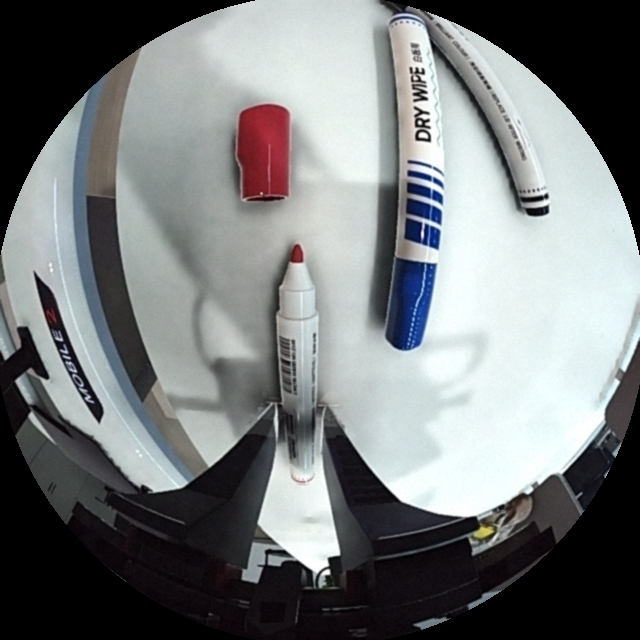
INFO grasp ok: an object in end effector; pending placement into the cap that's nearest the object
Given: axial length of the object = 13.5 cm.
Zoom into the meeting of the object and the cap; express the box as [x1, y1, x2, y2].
[210, 140, 400, 330]
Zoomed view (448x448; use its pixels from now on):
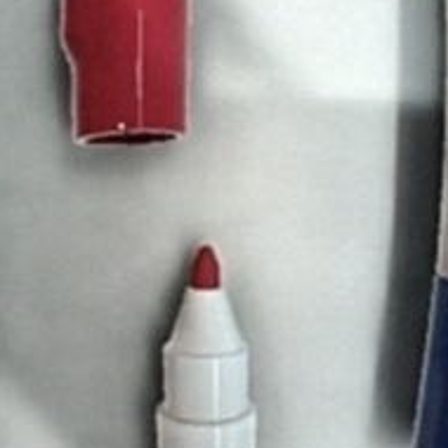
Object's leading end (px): (206, 245)
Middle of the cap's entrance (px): (130, 138)
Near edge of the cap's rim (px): (127, 132)
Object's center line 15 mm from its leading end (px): (205, 350)
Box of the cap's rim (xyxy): [84, 132, 177, 144]
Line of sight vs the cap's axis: 82.7 degrees
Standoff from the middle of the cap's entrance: 15.1 mm
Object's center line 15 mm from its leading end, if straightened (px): (208, 349)

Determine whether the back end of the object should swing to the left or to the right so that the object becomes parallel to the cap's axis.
Right

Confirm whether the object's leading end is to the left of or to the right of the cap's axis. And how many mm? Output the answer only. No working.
Right, 9.9 mm

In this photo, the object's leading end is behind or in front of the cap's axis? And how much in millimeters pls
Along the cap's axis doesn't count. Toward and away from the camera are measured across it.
Can't tell exactly from this view: somewhere between 4.0 mm in front and 6.0 mm behind. A closer look or another angle would help.
